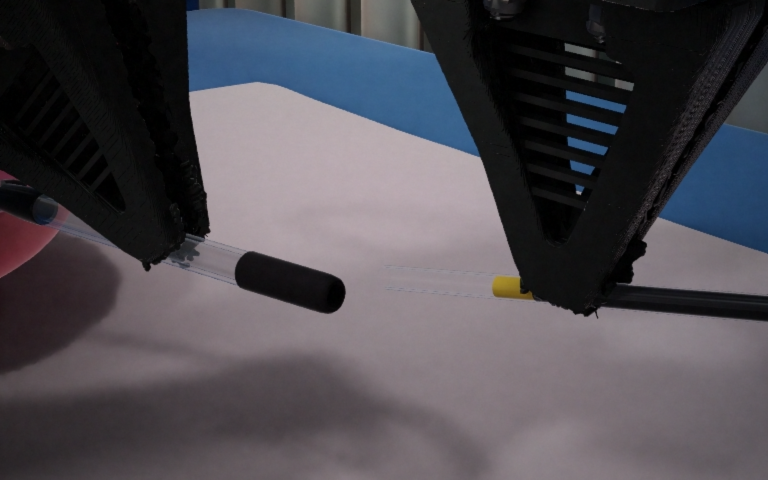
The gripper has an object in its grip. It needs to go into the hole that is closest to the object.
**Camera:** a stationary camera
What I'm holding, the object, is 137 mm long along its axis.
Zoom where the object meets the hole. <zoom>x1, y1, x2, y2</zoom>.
<zoom>300, 160, 490, 350</zoom>
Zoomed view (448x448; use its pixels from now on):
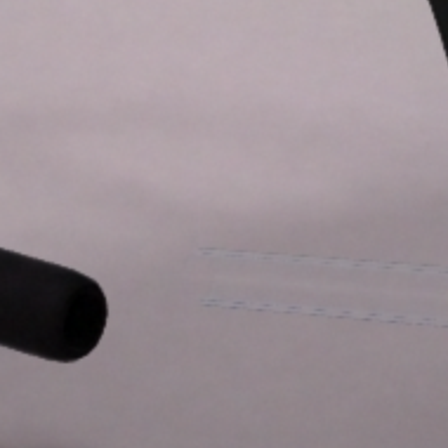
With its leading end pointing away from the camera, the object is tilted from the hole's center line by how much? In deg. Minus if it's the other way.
4
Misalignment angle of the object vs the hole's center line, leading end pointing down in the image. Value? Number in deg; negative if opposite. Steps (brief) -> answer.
Leading end at (197, 276)
20 mm back along its center line: (367, 290)
If it were straight, that would be at (365, 331)
The difference has a component of 39.5 px up in the image
At about 10.57 px/mm, that's 39.5 / 10.57 = 3.7 mm
Its tail end leans asin(3.7 / 20) = 11° that way, so its leading end points down in the image
So: 11
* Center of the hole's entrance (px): (81, 321)
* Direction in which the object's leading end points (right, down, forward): [-0.80, -0.05, 0.59]
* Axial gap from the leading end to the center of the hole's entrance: 11.8 mm
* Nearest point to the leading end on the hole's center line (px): (174, 353)
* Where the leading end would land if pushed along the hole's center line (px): (103, 245)
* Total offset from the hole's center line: 7.9 mm
